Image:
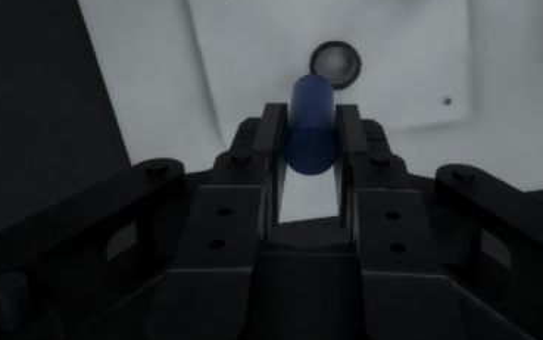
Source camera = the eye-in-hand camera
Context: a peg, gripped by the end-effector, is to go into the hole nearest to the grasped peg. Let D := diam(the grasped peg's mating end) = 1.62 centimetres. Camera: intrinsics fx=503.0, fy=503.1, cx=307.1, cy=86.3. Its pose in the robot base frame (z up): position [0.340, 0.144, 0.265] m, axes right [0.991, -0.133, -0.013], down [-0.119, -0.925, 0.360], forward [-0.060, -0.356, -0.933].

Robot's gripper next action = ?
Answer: Move the peg 9.8 mm to the right and 4.0 mm nearer to the camera. Then push it straight in.
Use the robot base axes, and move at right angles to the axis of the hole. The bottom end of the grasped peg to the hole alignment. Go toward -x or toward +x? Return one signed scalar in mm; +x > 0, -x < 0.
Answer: 10.1
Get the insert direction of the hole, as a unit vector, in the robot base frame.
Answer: [0.00, 0.00, -1.00]
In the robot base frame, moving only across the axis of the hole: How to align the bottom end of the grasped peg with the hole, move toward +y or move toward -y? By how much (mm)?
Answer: +y, 3.3 mm
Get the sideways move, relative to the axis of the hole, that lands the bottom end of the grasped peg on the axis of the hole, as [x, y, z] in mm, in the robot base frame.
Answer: [10.1, 3.3, 0.0]
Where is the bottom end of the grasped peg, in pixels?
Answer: (312,93)
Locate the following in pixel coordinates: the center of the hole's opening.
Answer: (335,66)
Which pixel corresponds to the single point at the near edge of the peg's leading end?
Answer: (311,73)
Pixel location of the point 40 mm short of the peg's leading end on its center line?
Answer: (310,137)
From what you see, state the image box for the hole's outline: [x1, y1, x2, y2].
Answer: [315, 47, 355, 85]
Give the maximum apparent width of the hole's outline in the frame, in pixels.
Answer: 40 px
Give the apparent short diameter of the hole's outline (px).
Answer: 38 px
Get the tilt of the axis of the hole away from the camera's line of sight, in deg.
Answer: 19°
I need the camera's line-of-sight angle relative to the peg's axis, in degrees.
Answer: 20°
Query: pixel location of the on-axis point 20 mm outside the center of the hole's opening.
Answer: (337,82)
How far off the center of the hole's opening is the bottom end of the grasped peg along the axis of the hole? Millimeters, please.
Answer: 19.1 mm
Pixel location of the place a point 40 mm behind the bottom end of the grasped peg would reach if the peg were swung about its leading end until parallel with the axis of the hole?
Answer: (312,140)
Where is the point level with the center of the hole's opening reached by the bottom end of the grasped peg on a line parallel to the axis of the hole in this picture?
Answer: (312,76)
